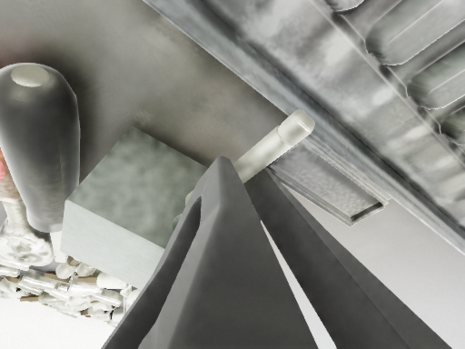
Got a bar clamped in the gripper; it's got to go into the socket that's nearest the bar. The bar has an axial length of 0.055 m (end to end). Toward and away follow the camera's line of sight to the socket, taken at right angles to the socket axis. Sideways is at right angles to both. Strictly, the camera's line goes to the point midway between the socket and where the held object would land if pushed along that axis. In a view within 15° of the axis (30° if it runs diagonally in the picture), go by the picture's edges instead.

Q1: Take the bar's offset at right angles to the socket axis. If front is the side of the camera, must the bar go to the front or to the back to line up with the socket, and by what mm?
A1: To the front, 7.9 mm.
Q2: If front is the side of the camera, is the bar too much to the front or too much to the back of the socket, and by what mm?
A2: Too much to the back, 7.9 mm.
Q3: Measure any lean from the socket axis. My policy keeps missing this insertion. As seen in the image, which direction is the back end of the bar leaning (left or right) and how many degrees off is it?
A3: Right, 9 degrees
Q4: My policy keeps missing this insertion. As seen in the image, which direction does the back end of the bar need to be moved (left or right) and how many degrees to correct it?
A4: Left, 9 degrees
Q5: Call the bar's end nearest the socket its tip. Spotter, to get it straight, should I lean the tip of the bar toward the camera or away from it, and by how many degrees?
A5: Toward the camera, 2°
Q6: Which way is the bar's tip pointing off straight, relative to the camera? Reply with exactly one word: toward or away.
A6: away
